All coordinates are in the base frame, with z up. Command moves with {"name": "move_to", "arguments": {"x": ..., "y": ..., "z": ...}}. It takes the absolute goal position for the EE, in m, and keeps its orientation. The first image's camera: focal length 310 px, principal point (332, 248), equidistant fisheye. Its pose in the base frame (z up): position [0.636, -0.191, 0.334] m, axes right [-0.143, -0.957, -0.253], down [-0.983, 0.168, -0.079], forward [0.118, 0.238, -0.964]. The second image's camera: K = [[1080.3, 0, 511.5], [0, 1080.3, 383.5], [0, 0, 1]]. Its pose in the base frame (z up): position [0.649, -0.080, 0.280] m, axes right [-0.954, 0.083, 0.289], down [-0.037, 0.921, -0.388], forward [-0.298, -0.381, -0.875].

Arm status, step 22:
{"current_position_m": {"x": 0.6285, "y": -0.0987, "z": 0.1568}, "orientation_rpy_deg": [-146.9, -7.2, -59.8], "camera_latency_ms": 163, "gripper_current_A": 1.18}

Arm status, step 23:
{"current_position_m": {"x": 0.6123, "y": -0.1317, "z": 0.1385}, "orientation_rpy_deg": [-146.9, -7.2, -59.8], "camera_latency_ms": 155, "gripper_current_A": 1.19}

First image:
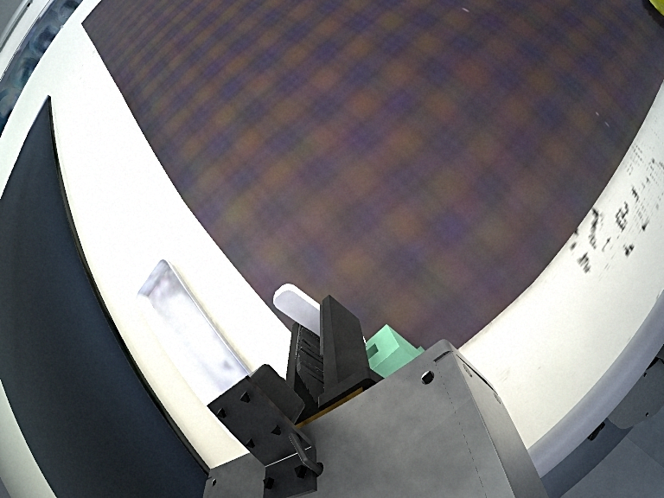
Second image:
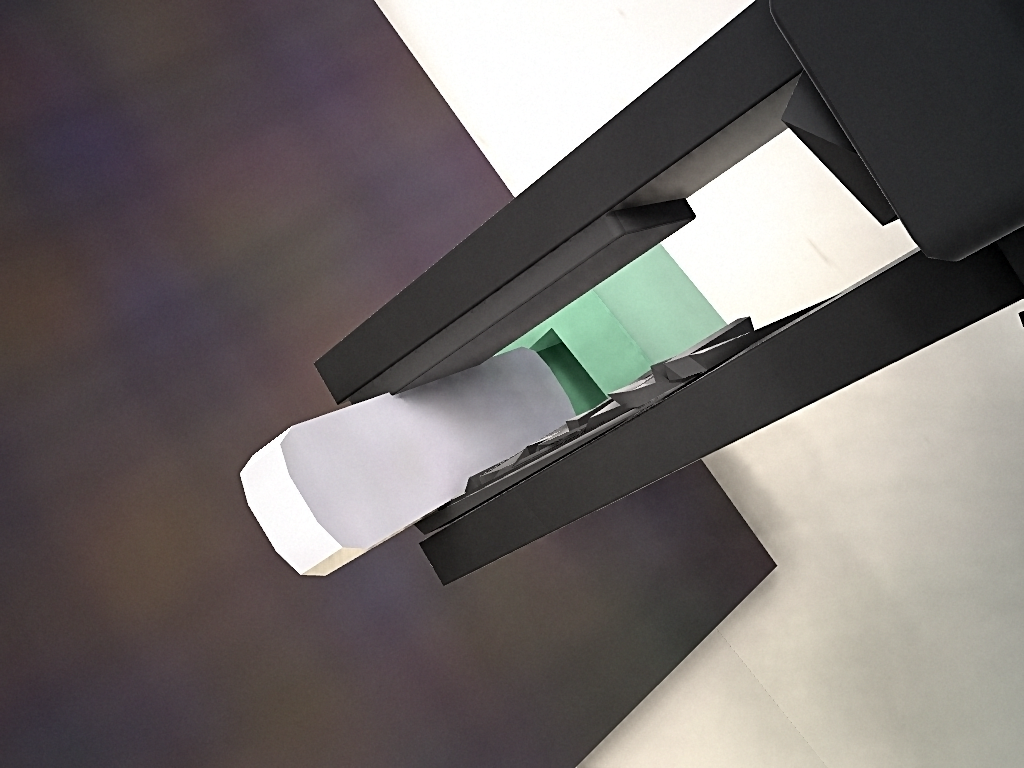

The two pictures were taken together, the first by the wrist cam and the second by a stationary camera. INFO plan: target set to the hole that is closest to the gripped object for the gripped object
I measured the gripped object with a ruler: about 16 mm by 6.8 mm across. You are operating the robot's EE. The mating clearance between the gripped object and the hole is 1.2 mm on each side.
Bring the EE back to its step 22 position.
{"name": "move_to", "arguments": {"x": 0.6285, "y": -0.0987, "z": 0.1568}}
